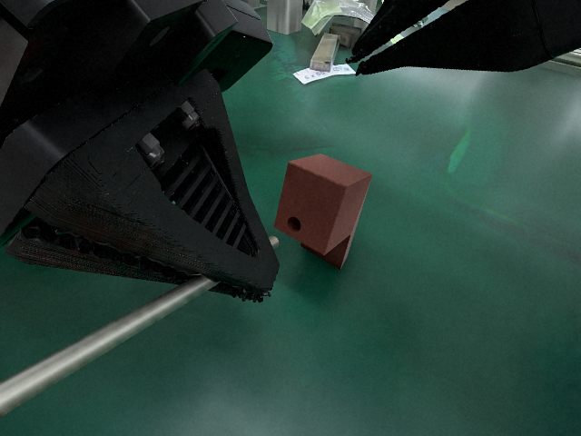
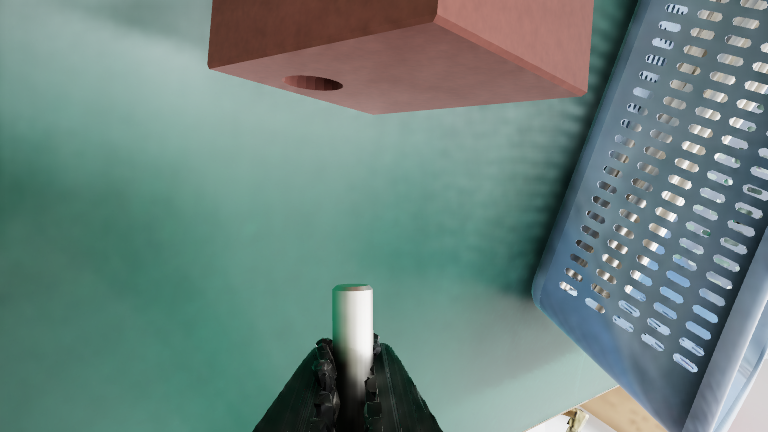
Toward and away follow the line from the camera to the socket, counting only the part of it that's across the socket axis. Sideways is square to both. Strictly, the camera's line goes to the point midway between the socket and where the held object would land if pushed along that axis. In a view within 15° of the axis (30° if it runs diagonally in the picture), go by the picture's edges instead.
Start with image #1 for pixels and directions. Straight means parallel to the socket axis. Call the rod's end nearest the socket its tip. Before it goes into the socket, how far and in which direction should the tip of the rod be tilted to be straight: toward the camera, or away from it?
5° toward the camera
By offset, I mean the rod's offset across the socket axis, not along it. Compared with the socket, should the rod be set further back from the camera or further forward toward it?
Further back
